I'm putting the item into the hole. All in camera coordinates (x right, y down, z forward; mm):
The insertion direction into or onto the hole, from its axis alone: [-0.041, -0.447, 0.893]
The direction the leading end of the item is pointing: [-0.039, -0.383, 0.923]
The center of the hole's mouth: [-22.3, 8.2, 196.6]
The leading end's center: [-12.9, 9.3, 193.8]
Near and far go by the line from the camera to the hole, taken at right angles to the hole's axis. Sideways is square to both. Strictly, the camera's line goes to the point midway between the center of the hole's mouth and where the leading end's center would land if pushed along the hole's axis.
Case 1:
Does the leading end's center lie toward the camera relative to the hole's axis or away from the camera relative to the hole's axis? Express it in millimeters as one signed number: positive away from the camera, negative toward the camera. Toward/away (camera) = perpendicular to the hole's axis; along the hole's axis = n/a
-1.3

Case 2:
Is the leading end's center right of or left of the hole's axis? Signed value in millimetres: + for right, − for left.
9.1

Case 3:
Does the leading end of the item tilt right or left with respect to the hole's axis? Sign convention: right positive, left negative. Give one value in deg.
1

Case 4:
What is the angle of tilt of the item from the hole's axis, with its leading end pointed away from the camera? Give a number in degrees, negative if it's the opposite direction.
4
